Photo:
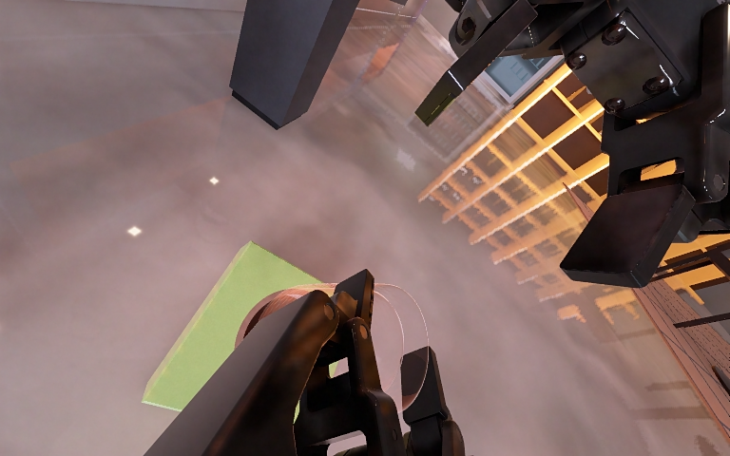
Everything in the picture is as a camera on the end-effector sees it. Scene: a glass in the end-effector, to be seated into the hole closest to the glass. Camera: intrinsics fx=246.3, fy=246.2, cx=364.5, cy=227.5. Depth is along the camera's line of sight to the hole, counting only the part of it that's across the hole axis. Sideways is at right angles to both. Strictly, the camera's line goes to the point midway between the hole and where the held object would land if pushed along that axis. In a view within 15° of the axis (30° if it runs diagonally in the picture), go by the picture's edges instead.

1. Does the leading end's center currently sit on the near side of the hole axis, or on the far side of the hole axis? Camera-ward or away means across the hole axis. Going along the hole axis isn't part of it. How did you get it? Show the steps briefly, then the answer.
Leading end at [304, 336], hole at [290, 340]
Gap along the axis ≈ 35.5 mm
Pushed straight in, it lands at [288, 331]
Its miss has a component of 5.5 px to the near side
Scale that way ≈ 1.06 px/mm
Offset = 5.5 / 1.06 = 5.2 mm
Final answer: near side
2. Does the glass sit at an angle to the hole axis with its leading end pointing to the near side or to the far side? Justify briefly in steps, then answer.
Leading end at [304, 336]
50 mm back along its center line: [343, 339]
If it were straight, that would be at [336, 346]
The difference has a component of 5.4 px to the far side
At about 1.36 px/mm, that's 5.4 / 1.36 = 4.0 mm
Its tail end leans asin(4.0 / 50) = 5° that way, so its leading end points to the near side
Final answer: near side
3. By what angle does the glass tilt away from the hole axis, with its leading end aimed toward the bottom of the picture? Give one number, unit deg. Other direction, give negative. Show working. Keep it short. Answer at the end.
Leading end at [304, 336]
50 mm back along its center line: [343, 339]
If it were straight, that would be at [336, 346]
The difference has a component of 8.8 px toward the top of the picture
At about 1.77 px/mm, that's 8.8 / 1.77 = 5.0 mm
Its tail end leans asin(5.0 / 50) = 6° that way, so its leading end points toward the bottom of the picture
Final answer: 6
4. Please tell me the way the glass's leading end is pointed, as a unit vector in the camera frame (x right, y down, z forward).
[-0.68, 0.26, 0.69]
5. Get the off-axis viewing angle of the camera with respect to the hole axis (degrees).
22
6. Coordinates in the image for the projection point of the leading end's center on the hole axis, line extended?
[306, 346]
